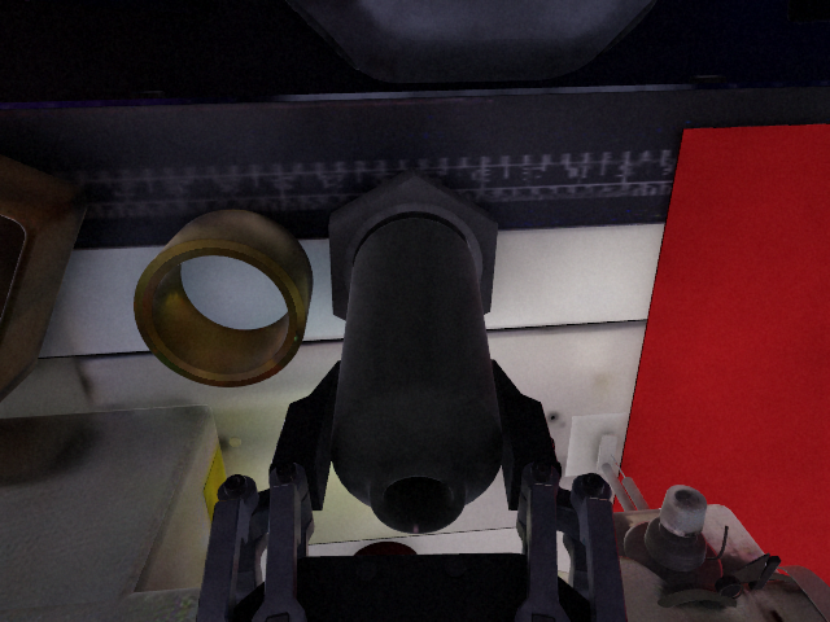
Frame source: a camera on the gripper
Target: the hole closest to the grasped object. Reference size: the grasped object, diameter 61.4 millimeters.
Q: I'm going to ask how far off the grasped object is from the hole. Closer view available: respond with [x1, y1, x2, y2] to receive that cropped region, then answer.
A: [230, 120, 660, 550]
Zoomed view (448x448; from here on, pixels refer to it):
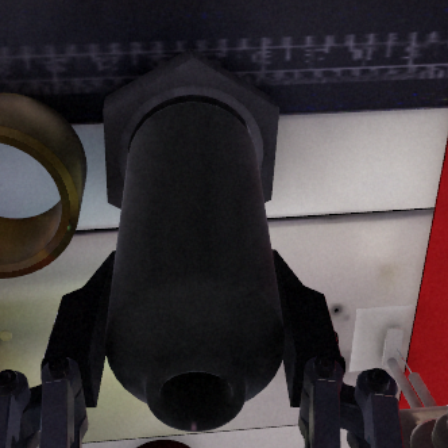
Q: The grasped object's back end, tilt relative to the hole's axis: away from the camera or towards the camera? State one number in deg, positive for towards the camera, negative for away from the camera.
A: -2.8
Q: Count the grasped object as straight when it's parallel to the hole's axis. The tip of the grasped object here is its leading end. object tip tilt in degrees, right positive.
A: 5.1
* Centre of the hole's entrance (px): [191, 157]
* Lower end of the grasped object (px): [192, 161]
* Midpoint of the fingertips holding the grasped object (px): [194, 252]
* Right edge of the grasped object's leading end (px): [255, 149]
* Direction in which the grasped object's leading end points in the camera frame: [-0.01, -0.50, 0.87]
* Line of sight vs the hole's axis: 22.6 degrees
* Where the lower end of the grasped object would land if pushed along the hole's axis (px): [191, 158]
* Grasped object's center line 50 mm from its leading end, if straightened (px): [203, 208]
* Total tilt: 5.8 degrees
